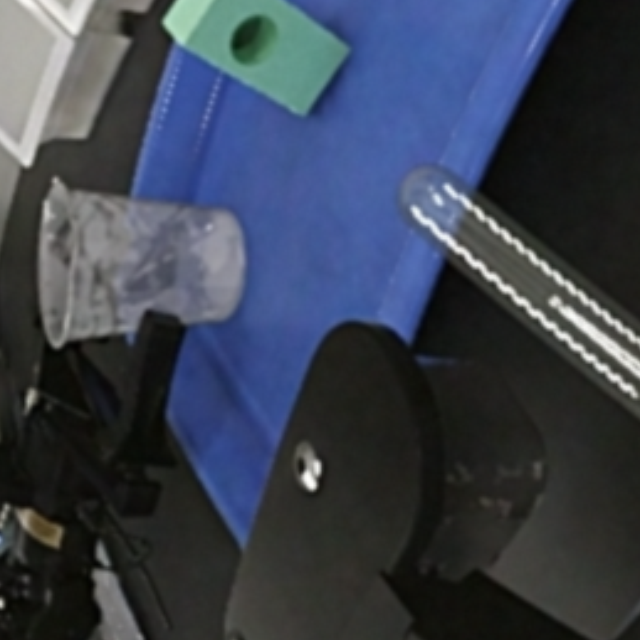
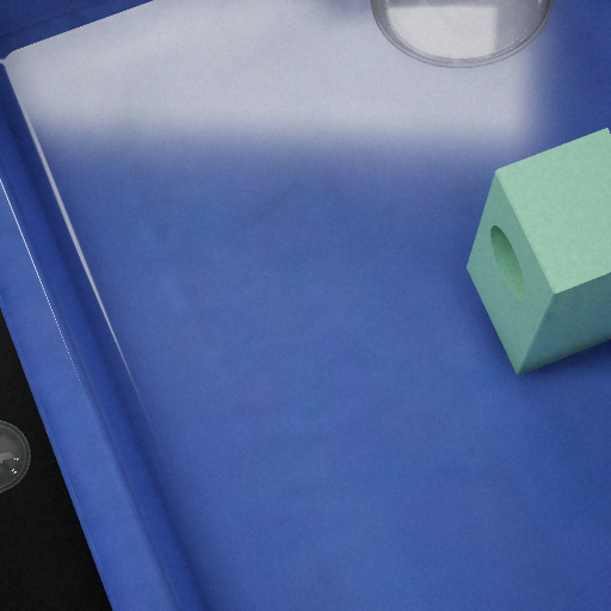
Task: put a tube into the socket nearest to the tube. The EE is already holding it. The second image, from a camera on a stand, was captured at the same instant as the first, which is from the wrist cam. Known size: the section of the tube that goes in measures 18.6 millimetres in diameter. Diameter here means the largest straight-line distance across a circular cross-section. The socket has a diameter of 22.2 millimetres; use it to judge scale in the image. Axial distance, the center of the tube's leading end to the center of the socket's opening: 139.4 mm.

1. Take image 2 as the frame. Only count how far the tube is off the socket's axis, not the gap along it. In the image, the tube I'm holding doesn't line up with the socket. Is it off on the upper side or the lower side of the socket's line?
upper

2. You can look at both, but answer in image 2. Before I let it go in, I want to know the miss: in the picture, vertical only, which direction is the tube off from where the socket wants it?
Up

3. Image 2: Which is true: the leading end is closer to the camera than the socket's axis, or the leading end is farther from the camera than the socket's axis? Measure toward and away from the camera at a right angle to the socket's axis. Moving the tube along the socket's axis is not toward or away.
Closer

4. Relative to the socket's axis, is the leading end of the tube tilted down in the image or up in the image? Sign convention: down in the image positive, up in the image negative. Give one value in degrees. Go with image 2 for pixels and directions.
-3.0

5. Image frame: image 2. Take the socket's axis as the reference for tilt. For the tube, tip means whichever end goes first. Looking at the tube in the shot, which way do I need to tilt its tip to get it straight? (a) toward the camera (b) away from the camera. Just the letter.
b
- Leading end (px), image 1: (407, 179)
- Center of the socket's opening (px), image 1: (254, 40)
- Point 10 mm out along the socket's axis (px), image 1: (262, 48)
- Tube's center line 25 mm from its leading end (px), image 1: (472, 233)
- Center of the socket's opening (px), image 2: (507, 262)
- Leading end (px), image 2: (25, 441)
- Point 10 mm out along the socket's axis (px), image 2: (474, 275)
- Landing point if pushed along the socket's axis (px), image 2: (516, 252)
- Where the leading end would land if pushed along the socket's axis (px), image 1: (235, 23)

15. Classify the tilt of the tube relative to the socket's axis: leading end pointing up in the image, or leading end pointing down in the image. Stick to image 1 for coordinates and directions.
Up
